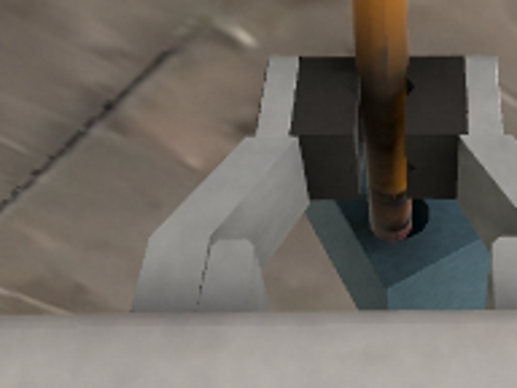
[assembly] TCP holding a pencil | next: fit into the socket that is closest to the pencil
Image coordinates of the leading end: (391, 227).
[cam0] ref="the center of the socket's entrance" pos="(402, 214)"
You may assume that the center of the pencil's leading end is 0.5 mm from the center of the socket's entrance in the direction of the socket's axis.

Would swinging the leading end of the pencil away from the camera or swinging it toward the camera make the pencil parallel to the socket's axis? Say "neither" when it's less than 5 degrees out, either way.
neither
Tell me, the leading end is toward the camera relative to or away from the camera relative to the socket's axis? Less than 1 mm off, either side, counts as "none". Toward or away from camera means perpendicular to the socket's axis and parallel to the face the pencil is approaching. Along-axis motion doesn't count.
toward
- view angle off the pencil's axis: 29.4 degrees
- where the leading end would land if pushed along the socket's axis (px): (391, 229)
